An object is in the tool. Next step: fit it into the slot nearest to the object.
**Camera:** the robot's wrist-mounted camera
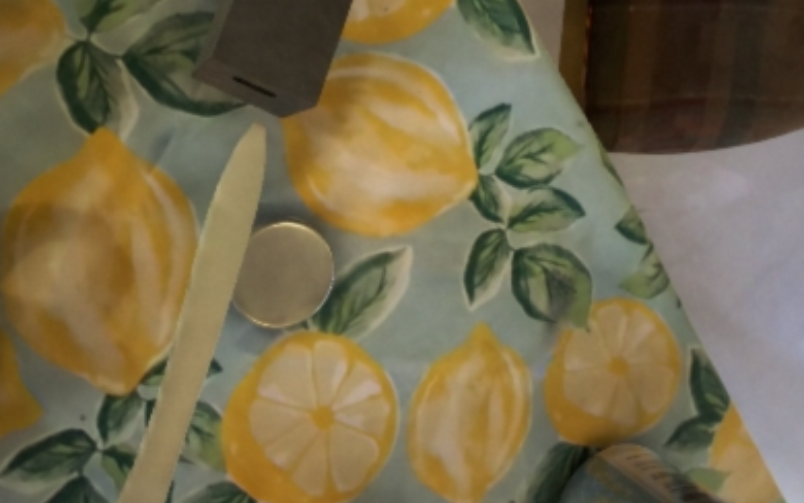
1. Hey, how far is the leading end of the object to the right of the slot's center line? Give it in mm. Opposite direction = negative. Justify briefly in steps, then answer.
Leading end at [259, 121], slot at [254, 87]
Gap along the axis ≈ 7.7 mm
Pushed straight in, it lands at [268, 96]
Its miss has a component of 16.6 px right
Scale that way ≈ 3.65 px/mm
Offset = 16.6 / 3.65 = 4.5 mm
Final answer: +4.5
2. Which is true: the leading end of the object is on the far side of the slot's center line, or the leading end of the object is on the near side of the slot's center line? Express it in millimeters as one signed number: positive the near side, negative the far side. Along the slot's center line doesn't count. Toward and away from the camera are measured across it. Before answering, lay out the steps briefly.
Leading end at [259, 121], slot at [254, 87]
Gap along the axis ≈ 7.7 mm
Pushed straight in, it lands at [268, 96]
Its miss has a component of 3.9 px to the far side
Scale that way ≈ 1.09 px/mm
Offset = 3.9 / 1.09 = 3.6 mm
Final answer: -3.6
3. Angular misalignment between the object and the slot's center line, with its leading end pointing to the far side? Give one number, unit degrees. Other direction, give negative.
+9
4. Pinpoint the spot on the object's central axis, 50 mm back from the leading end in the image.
[205, 301]
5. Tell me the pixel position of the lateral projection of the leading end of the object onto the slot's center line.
[244, 113]
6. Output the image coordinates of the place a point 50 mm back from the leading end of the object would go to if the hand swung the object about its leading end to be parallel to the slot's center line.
[195, 297]
